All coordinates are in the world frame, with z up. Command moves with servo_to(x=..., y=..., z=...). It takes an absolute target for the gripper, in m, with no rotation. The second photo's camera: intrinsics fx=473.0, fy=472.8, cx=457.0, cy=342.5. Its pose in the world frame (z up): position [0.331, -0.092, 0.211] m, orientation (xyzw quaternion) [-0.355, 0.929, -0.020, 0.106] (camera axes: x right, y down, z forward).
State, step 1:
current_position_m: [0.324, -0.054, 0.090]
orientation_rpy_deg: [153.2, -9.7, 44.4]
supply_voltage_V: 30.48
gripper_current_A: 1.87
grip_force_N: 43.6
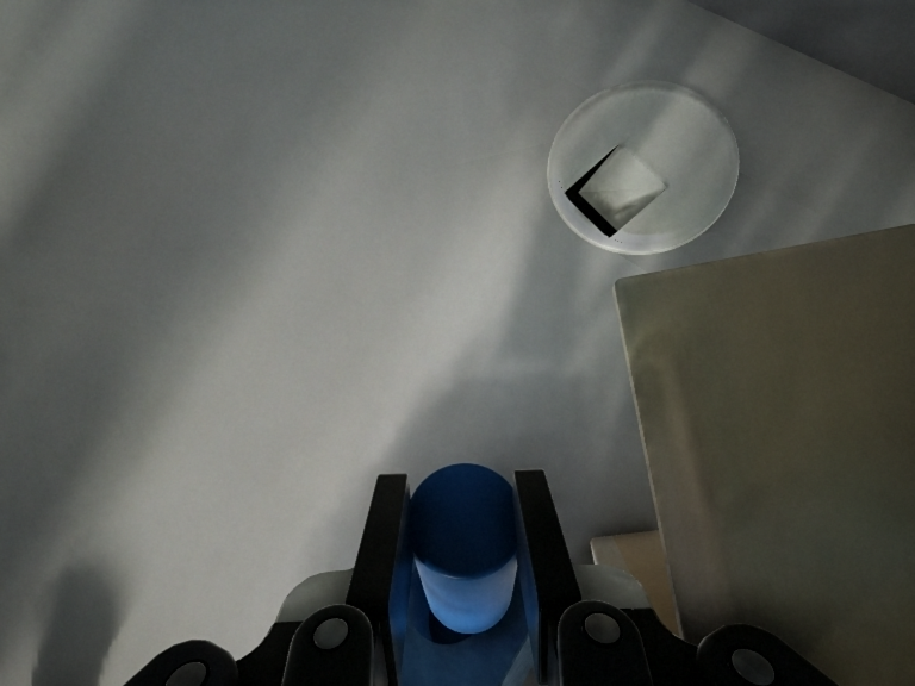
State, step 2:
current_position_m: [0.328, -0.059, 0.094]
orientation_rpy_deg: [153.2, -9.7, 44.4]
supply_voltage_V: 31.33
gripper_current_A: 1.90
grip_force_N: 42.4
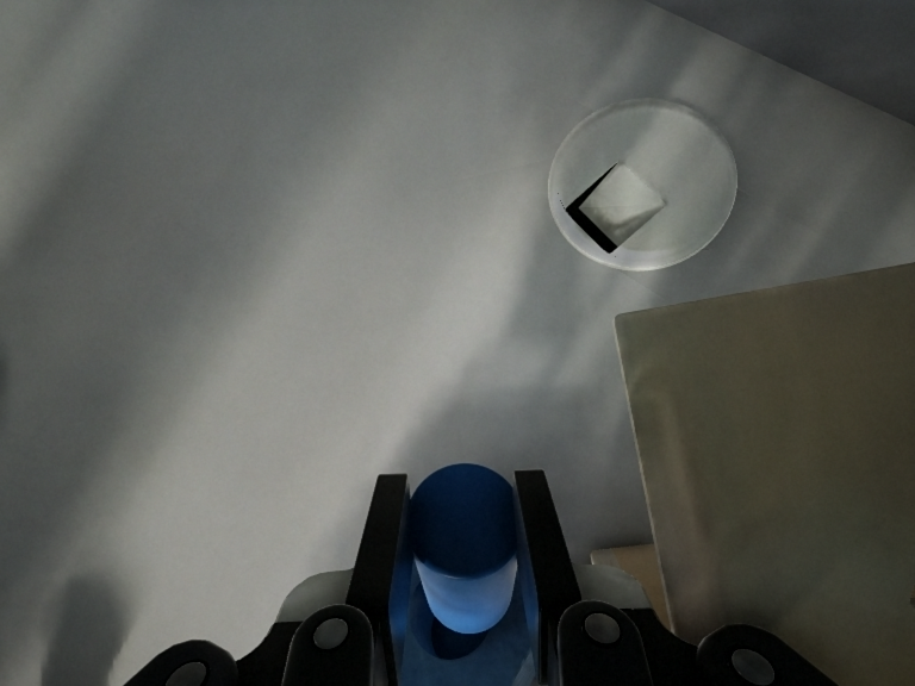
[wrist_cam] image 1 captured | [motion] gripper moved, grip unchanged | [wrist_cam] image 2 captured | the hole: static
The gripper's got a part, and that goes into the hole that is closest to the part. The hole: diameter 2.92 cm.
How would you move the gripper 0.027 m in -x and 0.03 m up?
servo_to(x=0.301, y=-0.059, z=0.124)
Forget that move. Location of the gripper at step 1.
[0.324, -0.054, 0.090]
